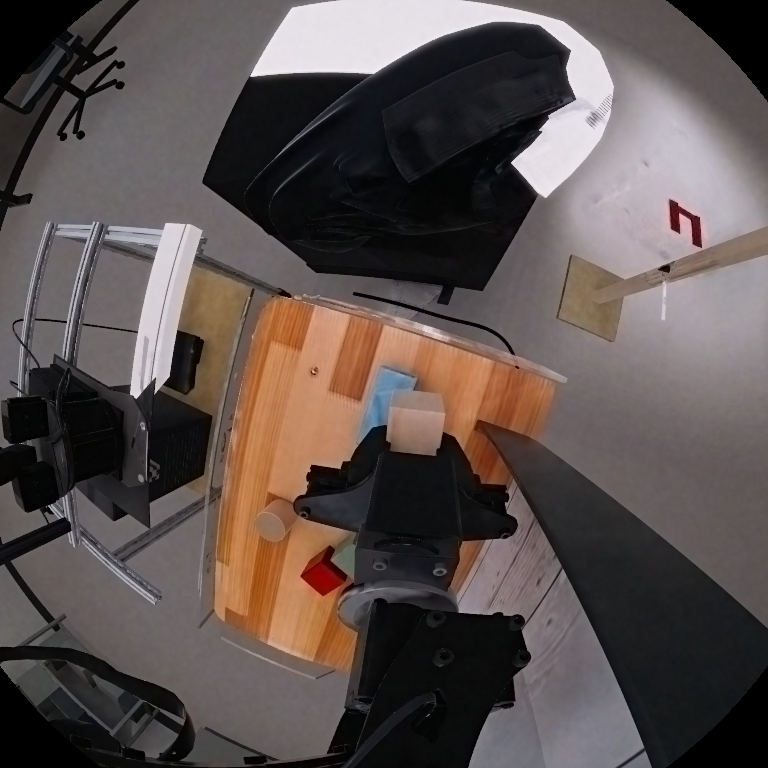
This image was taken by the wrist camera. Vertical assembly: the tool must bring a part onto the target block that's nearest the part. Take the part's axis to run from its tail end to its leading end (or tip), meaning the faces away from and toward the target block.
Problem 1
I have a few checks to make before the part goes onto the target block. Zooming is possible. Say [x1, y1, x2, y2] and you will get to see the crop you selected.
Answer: [330, 300, 570, 540]
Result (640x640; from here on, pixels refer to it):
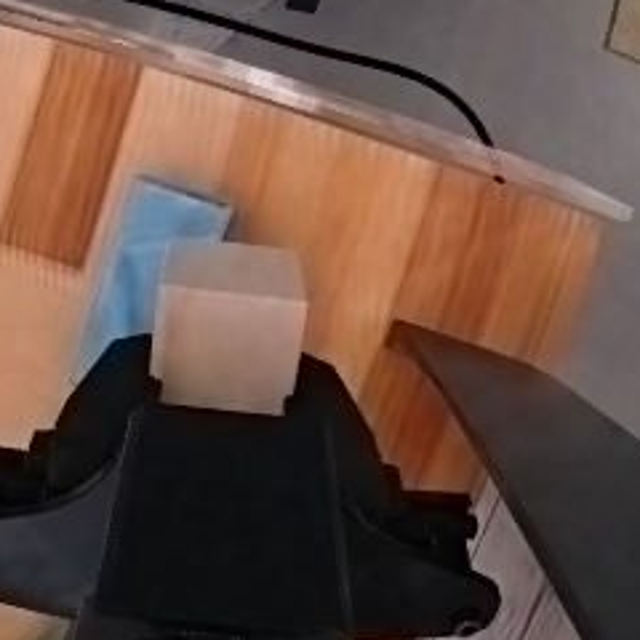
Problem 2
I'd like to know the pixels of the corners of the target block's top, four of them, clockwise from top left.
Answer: (132, 172), (239, 206), (167, 420), (65, 385)
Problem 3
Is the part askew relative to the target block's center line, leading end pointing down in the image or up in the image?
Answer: Up
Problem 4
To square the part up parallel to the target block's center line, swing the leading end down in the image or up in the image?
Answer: Down
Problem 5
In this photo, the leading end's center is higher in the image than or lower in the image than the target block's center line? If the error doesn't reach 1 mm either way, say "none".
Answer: Lower
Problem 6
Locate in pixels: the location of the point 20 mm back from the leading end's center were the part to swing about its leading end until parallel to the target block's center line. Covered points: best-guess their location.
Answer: (214, 384)
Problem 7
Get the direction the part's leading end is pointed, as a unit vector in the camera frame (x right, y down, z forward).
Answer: [0.11, -0.33, 0.94]
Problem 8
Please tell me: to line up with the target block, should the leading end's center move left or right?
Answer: Left
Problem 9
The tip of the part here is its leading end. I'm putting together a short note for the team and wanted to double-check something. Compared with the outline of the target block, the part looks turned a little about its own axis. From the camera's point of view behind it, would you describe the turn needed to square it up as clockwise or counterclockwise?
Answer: Clockwise
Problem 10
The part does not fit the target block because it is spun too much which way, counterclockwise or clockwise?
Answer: counterclockwise
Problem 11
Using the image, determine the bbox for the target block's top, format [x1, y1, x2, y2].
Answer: [65, 172, 239, 420]
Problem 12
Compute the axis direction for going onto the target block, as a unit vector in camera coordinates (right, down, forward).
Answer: [0.12, -0.07, 0.99]
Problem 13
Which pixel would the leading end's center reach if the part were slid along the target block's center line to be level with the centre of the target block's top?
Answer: (222, 339)
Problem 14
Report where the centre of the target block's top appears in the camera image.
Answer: (150, 298)
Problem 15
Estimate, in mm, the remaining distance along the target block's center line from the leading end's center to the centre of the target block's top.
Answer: Can't tell exactly when looking along the axis: roughly 18 to 42 mm. A side view would help.
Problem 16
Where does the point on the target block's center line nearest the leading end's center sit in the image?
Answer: (136, 317)
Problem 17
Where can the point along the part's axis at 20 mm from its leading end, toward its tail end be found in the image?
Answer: (215, 407)
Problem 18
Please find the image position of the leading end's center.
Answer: (218, 362)
